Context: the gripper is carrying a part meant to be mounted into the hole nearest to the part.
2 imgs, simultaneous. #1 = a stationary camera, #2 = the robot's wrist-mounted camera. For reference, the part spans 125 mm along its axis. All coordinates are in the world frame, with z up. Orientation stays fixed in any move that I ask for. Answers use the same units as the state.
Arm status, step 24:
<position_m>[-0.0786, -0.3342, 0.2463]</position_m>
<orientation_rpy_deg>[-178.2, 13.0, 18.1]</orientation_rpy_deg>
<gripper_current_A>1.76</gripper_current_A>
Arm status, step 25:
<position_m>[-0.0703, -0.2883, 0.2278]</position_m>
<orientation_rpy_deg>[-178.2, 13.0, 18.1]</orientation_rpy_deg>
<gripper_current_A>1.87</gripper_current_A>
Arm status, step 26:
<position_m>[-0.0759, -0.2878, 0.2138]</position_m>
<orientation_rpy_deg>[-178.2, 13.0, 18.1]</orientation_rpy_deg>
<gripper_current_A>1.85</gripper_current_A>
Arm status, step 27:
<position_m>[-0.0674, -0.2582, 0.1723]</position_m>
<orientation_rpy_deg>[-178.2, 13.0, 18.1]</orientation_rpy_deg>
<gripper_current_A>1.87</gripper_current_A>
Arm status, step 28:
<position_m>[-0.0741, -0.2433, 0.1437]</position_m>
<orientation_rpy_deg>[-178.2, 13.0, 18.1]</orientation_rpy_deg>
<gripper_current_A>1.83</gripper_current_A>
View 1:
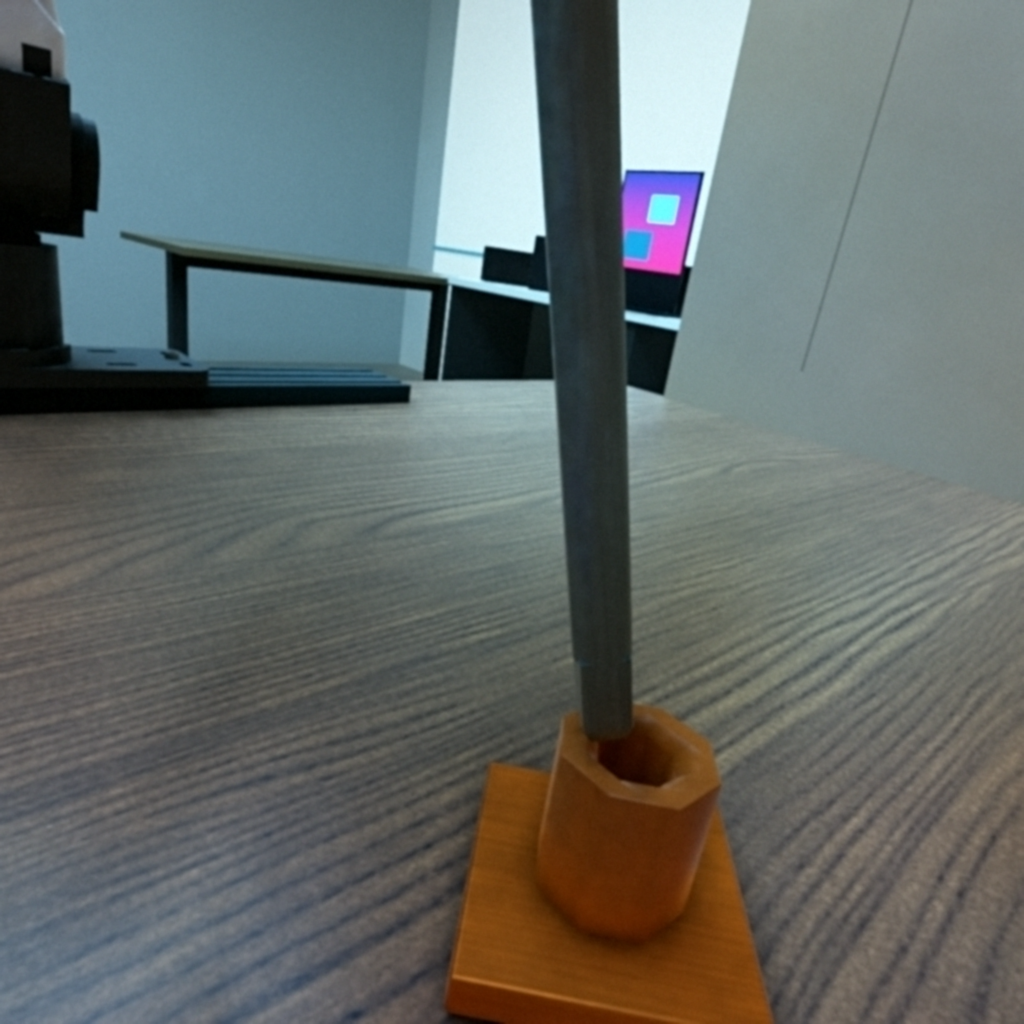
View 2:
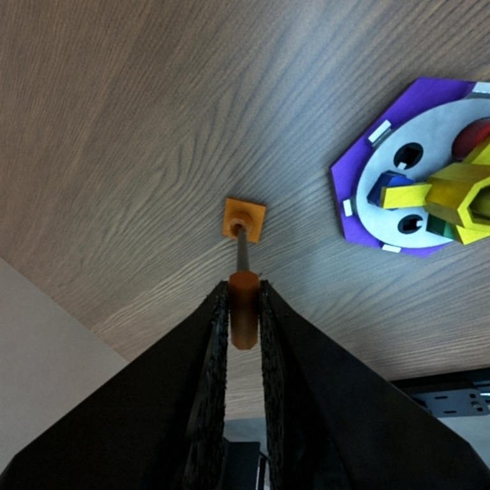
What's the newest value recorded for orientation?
[-178.2, 13.0, 18.1]
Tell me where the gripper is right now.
[-0.0741, -0.2433, 0.1437]
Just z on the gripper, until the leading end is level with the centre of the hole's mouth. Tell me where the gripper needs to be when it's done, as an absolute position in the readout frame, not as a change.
[-0.0741, -0.2433, 0.1402]
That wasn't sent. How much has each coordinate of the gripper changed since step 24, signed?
[0.0045, 0.0909, -0.1026]
